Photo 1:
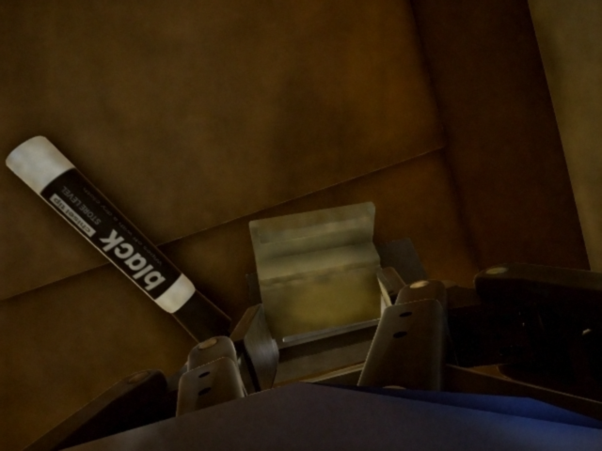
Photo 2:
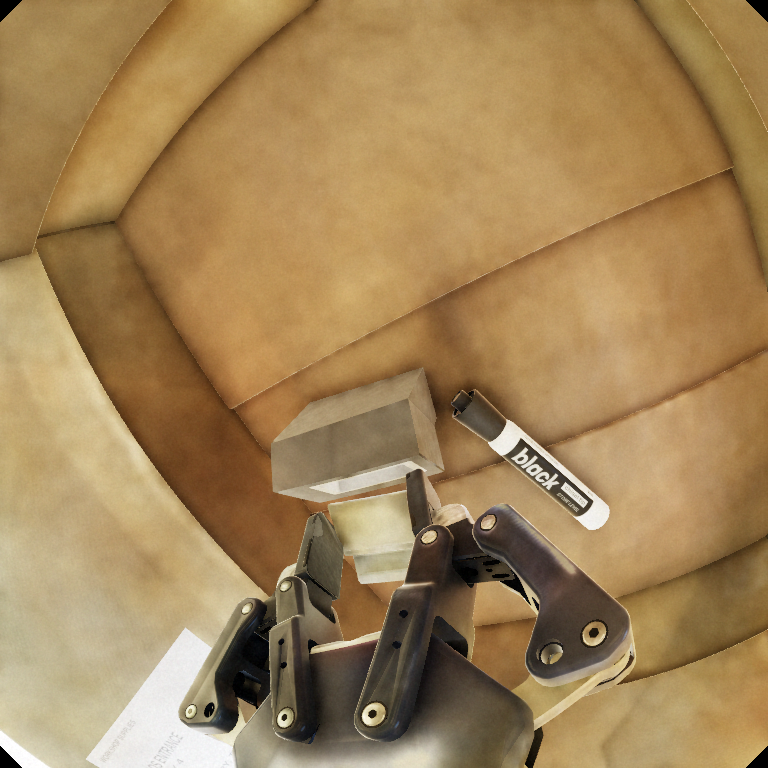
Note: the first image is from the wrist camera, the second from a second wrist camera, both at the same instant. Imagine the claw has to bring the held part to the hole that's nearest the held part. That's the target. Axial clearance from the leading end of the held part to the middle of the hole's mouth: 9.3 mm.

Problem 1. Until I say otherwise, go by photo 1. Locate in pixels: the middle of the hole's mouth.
(330, 306)
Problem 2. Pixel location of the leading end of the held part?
(320, 309)
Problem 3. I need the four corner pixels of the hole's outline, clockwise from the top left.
(273, 296), (373, 272), (390, 316), (283, 342)
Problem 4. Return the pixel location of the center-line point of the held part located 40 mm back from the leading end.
(317, 234)
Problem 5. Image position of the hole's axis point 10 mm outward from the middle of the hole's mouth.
(330, 295)
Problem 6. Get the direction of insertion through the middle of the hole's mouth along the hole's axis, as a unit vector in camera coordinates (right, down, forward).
[0.05, 0.58, 0.82]
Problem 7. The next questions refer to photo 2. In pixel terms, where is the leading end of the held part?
(377, 495)
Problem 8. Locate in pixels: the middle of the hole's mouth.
(368, 480)
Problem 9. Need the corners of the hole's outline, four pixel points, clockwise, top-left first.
(317, 486), (403, 464), (418, 472), (339, 492)
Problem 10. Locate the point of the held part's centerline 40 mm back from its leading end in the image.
(394, 577)
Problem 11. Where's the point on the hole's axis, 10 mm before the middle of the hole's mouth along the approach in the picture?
(371, 500)
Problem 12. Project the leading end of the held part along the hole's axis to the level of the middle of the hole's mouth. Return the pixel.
(374, 475)
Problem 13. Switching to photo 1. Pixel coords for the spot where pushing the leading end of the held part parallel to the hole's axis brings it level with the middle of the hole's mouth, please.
(320, 318)
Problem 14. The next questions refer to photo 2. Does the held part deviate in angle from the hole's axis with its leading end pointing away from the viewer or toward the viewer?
Toward
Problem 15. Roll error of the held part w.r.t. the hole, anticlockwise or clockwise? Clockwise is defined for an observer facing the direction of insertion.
Clockwise
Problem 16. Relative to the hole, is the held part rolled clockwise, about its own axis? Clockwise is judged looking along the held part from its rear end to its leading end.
Yes
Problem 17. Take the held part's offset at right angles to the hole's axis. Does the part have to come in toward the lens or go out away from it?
out
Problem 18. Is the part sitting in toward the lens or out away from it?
in
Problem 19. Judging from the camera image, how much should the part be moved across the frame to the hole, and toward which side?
3.1 mm toward the left
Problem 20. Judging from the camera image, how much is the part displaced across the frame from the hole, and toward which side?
3.1 mm toward the right
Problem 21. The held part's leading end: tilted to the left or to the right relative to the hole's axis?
Left
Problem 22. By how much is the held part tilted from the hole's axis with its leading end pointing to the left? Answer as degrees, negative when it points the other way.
2
